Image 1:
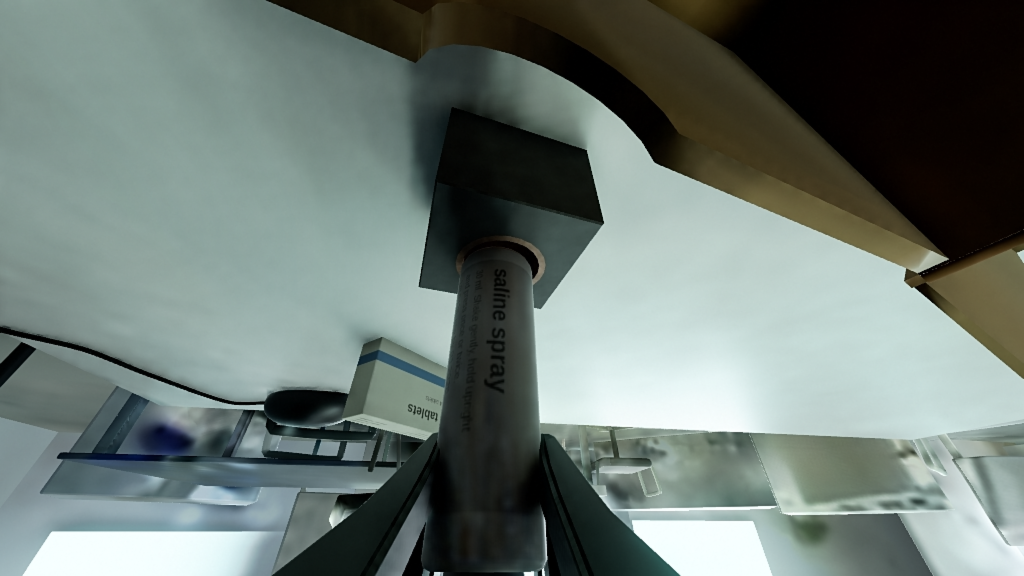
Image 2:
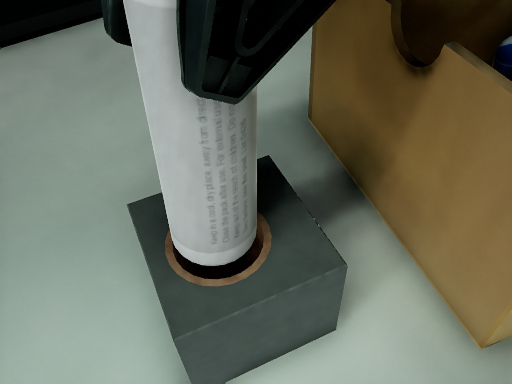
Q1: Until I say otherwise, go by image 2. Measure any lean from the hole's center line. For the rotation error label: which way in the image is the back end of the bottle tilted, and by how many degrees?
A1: Right, 3°
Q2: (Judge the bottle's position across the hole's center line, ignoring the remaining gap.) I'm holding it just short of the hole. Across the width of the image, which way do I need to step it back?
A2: To the right.
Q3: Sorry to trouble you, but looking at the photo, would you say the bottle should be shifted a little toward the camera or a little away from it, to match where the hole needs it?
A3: toward
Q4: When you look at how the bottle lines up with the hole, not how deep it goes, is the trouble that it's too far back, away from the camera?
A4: Yes
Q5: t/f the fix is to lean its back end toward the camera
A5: true
